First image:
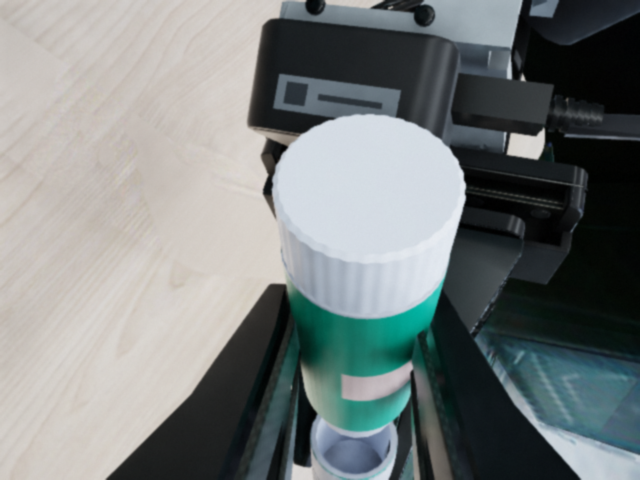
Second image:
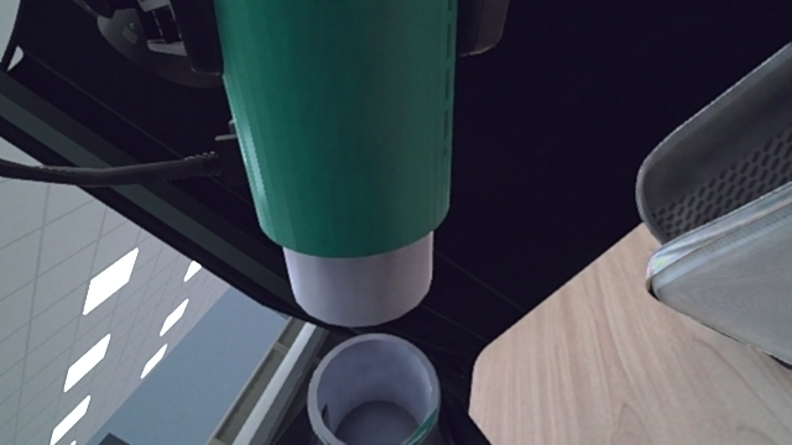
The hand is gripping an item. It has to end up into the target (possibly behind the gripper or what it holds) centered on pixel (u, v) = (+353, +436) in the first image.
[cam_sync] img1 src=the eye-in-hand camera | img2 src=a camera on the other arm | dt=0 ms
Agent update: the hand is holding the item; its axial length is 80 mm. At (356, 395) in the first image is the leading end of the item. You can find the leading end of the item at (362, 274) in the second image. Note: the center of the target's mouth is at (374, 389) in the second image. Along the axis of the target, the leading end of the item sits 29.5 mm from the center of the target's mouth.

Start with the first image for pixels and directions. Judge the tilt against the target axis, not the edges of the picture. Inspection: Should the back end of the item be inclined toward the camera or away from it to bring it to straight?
The back end should be inclined 9° away from the camera.
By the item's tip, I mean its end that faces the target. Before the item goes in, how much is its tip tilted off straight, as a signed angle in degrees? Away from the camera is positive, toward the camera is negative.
+9°
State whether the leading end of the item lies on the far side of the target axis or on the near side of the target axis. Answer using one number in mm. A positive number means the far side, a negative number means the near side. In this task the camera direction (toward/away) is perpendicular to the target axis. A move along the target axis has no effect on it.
-2.8
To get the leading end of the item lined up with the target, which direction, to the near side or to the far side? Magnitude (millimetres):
2.8 mm to the far side
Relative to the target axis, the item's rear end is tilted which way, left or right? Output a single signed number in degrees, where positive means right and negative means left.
0
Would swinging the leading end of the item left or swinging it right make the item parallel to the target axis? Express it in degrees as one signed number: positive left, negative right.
0
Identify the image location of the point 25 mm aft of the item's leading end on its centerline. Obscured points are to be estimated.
(358, 354)
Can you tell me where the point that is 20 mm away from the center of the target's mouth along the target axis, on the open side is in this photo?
(355, 402)
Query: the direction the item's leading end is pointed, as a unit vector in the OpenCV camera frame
[0.04, 0.56, 0.83]
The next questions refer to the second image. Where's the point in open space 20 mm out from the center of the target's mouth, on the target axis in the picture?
(369, 328)
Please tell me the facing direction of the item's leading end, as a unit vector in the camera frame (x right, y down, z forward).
[0.03, 0.83, 0.55]
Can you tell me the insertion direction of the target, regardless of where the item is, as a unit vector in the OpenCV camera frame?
[0.00, 0.74, 0.68]
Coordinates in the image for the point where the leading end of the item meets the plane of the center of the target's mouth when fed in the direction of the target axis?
(370, 375)
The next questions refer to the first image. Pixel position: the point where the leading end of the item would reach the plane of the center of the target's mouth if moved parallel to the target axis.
(353, 445)
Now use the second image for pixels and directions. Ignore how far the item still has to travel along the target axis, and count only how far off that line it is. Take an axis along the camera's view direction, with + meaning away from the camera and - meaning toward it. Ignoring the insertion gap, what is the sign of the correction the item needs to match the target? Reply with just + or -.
-
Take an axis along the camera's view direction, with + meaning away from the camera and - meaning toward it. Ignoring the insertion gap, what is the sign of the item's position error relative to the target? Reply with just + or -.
+
